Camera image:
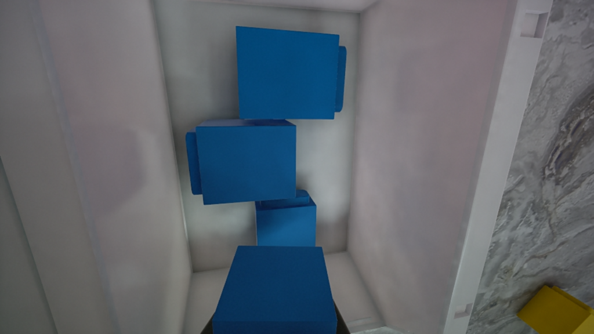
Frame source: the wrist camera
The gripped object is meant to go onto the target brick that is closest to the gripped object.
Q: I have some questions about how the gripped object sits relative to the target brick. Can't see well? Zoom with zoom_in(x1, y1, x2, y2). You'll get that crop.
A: zoom_in(210, 124, 420, 334)
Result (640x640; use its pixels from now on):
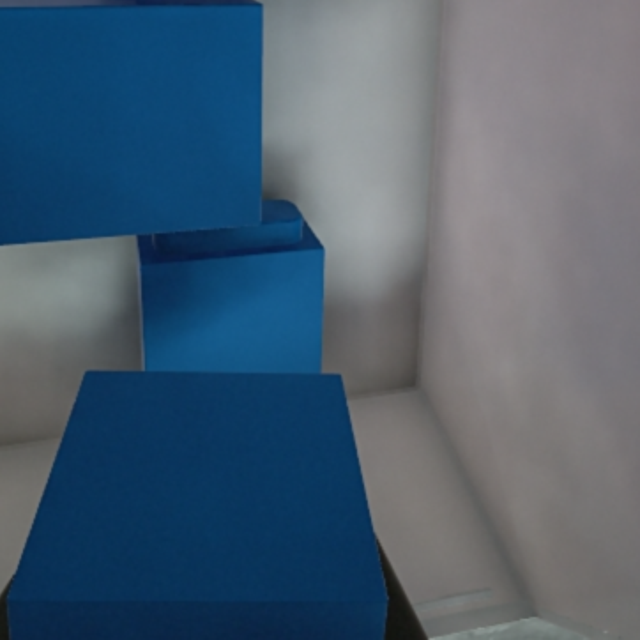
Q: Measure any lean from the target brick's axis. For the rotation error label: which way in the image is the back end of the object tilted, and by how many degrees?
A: Left, 10.6°
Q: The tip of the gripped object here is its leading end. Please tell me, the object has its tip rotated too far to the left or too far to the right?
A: Too far to the right.
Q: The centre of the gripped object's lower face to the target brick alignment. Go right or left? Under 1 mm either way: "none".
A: right
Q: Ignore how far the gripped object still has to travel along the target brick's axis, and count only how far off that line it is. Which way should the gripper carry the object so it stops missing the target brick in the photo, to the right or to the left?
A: It should carry it to the right.
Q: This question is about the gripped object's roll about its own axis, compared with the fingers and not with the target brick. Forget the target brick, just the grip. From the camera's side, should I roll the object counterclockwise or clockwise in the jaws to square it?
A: counterclockwise
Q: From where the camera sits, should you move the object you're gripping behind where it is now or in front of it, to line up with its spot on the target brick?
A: Behind
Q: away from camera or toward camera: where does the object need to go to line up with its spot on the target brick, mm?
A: away from camera, 2.5 mm
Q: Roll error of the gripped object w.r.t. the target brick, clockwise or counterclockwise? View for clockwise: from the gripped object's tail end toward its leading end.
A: clockwise
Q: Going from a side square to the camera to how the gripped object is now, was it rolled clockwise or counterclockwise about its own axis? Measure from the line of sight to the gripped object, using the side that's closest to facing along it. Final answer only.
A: counterclockwise
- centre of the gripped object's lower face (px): (212,497)
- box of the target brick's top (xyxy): [138, 246, 326, 461]
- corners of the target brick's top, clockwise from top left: (138,263), (326,246), (321,436), (147,461)
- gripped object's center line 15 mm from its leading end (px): (206,598)
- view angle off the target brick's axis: 34.3°
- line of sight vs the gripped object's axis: 43.2°
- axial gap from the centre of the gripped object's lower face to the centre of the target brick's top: 32.8 mm
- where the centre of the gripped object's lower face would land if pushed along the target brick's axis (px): (184,358)
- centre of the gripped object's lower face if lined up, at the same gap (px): (278,491)
